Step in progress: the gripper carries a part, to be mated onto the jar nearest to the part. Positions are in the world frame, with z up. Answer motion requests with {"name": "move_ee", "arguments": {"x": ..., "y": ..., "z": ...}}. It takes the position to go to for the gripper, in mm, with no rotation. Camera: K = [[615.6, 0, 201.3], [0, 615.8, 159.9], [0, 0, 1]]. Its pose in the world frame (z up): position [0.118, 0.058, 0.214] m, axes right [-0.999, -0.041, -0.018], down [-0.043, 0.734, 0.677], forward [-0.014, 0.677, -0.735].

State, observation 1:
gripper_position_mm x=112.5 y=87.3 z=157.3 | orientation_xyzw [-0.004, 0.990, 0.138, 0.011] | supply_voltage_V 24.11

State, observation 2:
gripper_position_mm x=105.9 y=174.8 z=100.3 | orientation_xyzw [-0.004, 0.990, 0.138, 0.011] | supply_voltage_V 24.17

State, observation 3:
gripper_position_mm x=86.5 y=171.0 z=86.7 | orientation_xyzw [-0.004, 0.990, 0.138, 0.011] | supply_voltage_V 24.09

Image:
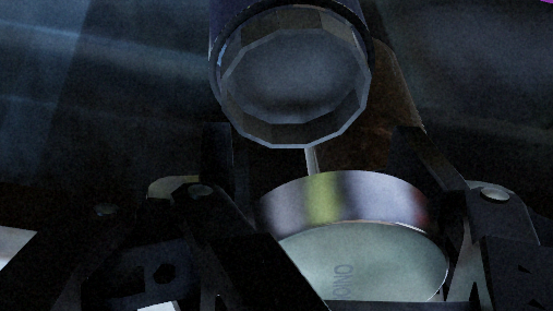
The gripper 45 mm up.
{"name": "move_ee", "arguments": {"x": 86.5, "y": 171.0, "z": 131.7}}
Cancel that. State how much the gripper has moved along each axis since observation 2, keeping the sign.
x=-19.4 y=-3.8 z=-13.6
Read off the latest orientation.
[-0.004, 0.990, 0.138, 0.011]
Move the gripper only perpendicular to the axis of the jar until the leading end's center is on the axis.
{"name": "move_ee", "arguments": {"x": 93.9, "y": 158.0, "z": 86.7}}
